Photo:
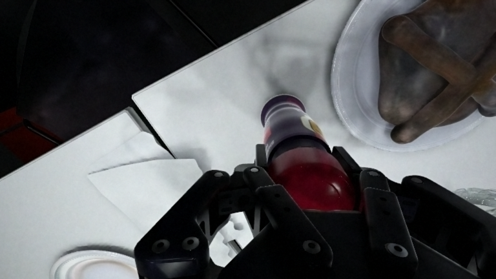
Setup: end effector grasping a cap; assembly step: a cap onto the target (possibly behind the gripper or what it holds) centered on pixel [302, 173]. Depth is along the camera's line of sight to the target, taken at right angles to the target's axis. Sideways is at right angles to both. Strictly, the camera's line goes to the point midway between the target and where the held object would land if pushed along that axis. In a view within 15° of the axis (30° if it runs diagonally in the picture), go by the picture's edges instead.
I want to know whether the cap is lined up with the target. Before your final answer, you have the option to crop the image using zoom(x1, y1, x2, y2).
zoom(220, 100, 370, 250)
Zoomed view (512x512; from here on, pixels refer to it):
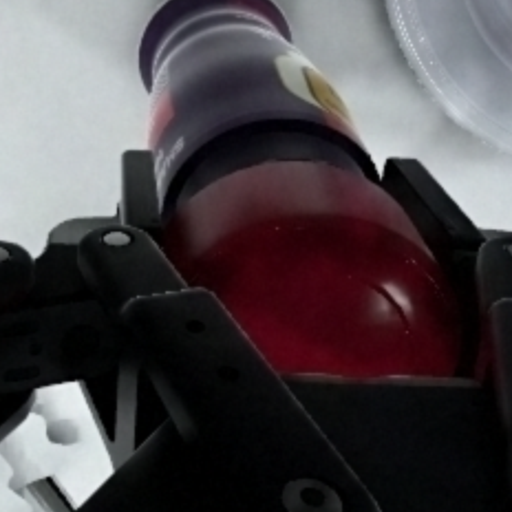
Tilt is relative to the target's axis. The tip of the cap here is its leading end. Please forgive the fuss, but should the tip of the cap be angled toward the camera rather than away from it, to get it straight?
Yes
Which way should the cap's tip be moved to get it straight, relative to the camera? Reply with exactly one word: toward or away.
toward
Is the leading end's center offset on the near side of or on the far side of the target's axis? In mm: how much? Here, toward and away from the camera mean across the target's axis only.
2.6 mm to the near side
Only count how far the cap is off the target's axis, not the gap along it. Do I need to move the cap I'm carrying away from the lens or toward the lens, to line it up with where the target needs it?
I need to move it away from the lens.
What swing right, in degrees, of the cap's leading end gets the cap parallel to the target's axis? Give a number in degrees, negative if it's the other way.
0.0
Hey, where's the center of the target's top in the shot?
[282, 249]
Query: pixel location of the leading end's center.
[283, 285]
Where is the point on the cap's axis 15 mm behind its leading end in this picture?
[299, 334]
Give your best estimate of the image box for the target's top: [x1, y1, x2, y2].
[179, 158, 387, 330]
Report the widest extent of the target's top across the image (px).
213
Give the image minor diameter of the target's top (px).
168
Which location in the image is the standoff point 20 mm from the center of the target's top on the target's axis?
[305, 314]
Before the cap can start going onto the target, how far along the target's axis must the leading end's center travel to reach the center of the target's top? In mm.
13.8 mm
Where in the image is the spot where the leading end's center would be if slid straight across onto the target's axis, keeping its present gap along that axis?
[298, 292]
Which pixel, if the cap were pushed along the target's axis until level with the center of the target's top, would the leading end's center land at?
[269, 242]
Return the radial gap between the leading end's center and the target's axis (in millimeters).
3.3
